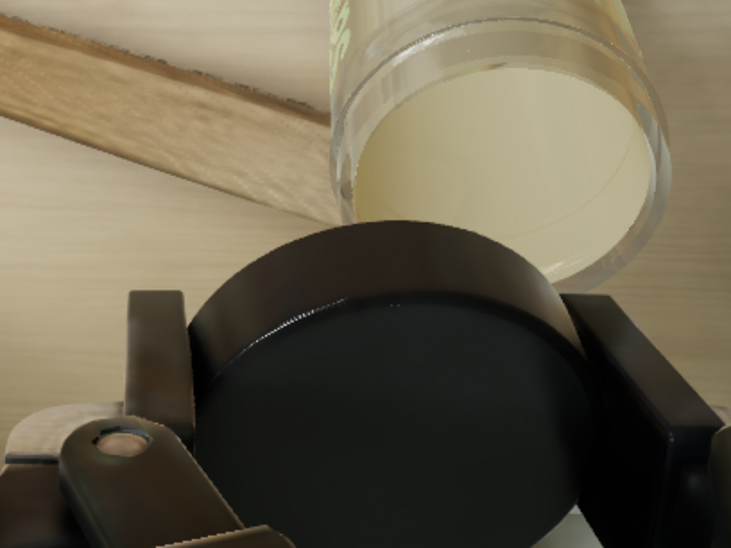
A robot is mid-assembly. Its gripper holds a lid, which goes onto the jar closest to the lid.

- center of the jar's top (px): [501, 194]
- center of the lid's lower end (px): [371, 385]
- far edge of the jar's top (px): [509, 314]
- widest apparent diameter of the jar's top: 336 px
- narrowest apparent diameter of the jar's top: 258 px
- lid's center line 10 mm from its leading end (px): [386, 443]
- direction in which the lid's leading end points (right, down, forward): [-0.05, -0.54, 0.84]
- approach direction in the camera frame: [0.09, -0.59, 0.80]
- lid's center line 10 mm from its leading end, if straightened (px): [374, 446]
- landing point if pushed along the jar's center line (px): [364, 224]
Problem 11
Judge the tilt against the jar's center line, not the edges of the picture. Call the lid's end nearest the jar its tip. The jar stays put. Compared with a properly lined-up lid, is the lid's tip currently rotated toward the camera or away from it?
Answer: The tip is rotated 2° away from the camera.
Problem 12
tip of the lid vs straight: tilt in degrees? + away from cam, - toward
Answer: +2°
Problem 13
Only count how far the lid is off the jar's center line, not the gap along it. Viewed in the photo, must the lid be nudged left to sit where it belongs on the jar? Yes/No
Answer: No
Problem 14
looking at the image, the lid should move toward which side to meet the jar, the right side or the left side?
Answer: the right side
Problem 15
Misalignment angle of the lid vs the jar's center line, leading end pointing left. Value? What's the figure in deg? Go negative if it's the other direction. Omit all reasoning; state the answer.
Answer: 8
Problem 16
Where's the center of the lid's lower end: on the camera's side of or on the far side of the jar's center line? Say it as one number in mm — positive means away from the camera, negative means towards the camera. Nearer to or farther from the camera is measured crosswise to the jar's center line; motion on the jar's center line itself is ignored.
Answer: 2.9
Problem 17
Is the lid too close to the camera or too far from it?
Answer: Too far
